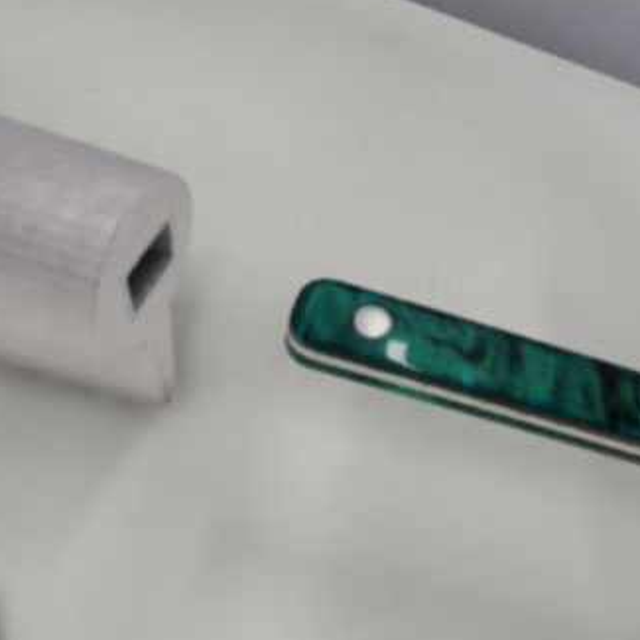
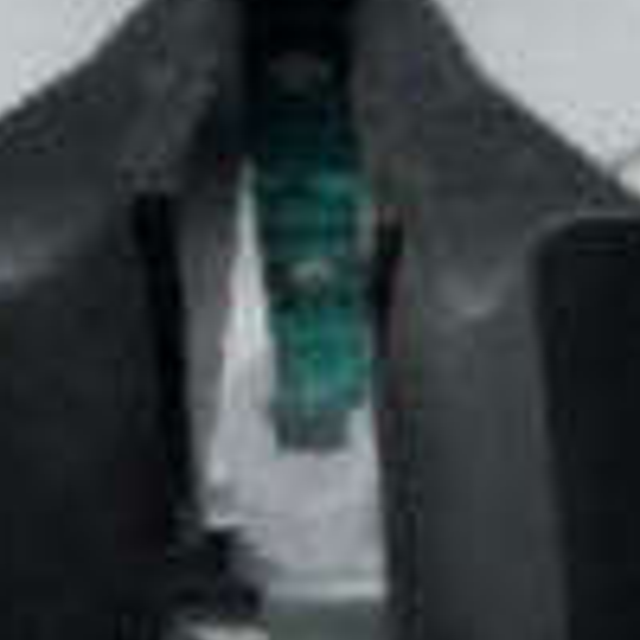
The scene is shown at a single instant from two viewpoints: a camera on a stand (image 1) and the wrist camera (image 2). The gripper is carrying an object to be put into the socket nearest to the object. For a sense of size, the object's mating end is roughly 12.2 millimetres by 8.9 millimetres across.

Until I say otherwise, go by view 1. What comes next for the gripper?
Tilt the object's back end 2° away from the camera, pivoting on its leading end. Shift the object 0.50 cm away from the camera. Then slide it straight in.
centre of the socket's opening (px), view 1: (152, 266)
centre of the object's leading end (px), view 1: (291, 314)
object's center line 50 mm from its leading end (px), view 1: (601, 408)
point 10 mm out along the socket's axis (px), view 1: (213, 286)
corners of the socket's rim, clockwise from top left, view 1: (169, 218), (172, 258), (134, 315), (126, 277)
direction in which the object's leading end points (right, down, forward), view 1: [-0.95, -0.29, -0.04]
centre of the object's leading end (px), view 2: (321, 392)
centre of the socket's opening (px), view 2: (306, 422)
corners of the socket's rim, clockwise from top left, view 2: (265, 398), (343, 393), (347, 447), (267, 451)
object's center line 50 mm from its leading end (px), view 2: (311, 263)
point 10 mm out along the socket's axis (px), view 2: (303, 401)
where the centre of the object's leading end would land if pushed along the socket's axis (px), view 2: (327, 442)
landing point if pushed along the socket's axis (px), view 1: (138, 265)

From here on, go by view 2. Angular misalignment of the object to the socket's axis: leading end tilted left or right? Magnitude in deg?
left, 1°
